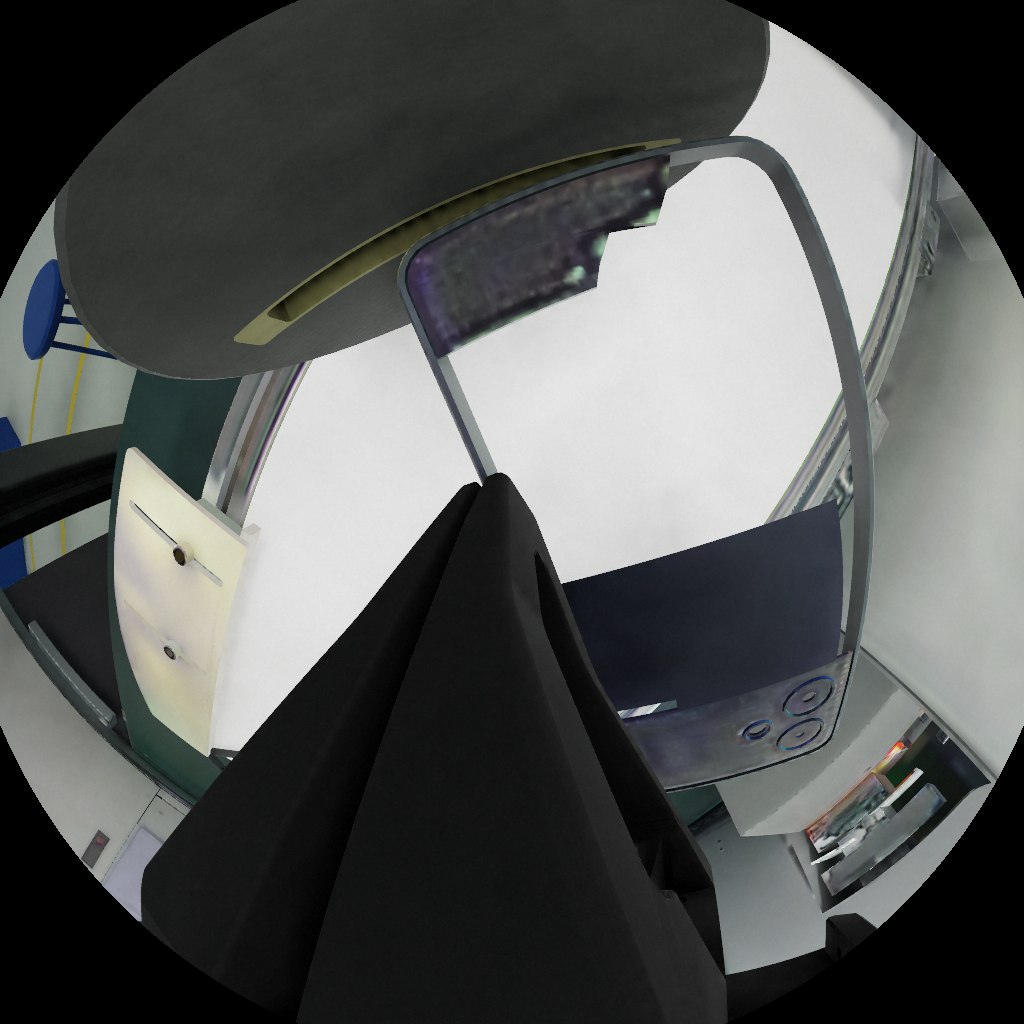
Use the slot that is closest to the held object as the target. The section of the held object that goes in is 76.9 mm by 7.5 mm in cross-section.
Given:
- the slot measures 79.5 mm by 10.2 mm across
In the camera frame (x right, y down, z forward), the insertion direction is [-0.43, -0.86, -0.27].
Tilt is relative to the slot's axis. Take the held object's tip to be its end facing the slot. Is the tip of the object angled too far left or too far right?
Too far right

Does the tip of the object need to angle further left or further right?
Further left

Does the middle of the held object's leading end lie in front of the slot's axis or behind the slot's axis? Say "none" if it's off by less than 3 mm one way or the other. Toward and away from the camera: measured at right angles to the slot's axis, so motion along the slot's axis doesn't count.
none

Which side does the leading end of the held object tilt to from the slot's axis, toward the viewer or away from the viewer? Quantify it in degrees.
Away, 1°

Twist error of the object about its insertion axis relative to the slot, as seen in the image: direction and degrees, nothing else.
counterclockwise 14°

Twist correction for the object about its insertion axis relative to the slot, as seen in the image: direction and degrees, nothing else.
clockwise 14°

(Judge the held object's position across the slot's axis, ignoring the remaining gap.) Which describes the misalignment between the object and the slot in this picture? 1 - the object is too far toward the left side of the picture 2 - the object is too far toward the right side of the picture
2
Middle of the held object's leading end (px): (581, 173)
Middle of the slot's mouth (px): (456, 212)
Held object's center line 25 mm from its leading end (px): (641, 294)
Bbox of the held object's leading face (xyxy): [404, 132, 751, 255]
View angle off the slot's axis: 62°
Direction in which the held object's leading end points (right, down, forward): [-0.38, -0.88, -0.27]
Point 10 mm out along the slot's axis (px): (479, 253)
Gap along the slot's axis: 4 mm
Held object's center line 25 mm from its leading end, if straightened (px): (648, 292)
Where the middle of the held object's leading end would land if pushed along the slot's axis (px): (569, 155)
